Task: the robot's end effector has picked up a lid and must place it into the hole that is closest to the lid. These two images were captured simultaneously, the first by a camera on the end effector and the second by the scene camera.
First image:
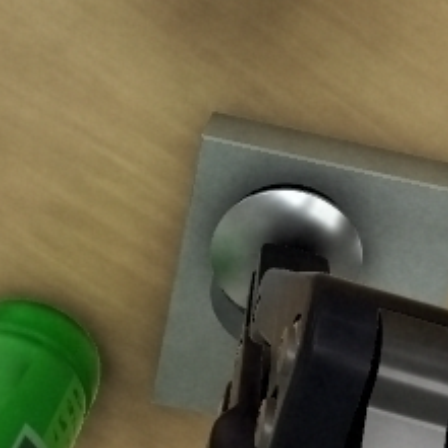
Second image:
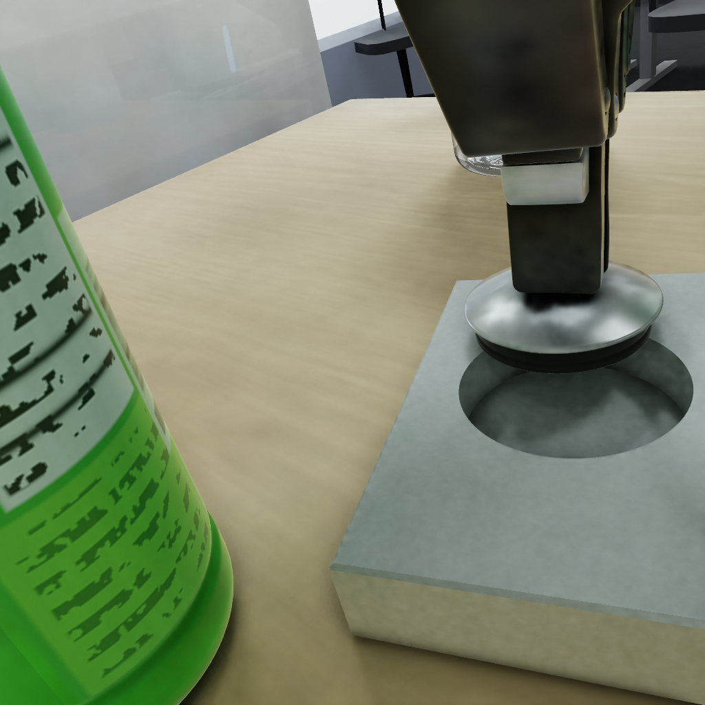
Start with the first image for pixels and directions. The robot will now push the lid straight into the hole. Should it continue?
No. Move the lid 0.024 m farther from the camera. Then push it straight in.
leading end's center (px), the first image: (286, 241)
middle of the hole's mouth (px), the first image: (284, 296)
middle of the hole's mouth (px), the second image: (569, 382)
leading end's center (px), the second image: (560, 326)
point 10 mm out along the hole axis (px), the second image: (567, 348)
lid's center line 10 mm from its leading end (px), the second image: (558, 294)
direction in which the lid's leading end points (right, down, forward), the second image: [0.20, 0.83, 0.52]
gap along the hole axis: 0.001 m
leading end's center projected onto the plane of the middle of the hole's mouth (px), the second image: (560, 330)
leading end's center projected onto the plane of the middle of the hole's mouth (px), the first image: (287, 239)
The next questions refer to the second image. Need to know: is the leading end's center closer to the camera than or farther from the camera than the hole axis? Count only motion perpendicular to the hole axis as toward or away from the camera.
farther
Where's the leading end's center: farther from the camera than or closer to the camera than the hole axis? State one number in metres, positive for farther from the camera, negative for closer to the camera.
0.024
